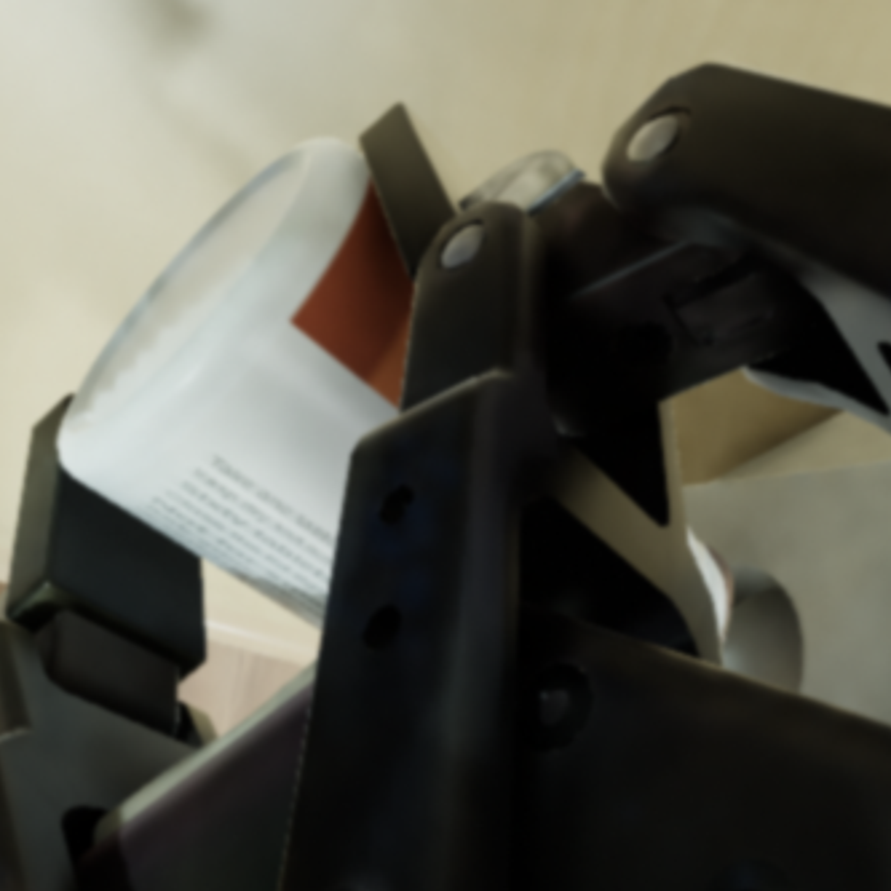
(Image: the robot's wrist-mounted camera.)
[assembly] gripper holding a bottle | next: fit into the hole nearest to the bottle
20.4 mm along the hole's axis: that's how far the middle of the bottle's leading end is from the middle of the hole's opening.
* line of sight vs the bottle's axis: 50.0 degrees
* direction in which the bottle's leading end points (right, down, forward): [0.64, 0.57, 0.51]
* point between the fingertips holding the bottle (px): x=266, y=306
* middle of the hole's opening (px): x=711, y=674
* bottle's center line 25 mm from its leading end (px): x=535, y=558
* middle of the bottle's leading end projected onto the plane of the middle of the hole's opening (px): x=725, y=670

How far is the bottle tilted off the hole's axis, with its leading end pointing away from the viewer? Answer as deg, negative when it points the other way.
2.9

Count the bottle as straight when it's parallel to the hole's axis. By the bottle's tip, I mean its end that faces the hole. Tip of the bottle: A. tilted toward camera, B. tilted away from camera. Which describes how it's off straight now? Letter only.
B

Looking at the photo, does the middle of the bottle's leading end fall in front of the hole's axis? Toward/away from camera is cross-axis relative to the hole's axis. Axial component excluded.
yes

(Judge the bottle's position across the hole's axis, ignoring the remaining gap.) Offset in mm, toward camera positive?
3.0 mm
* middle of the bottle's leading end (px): x=638, y=638
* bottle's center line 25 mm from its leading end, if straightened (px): x=514, y=592
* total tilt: 13.7 degrees
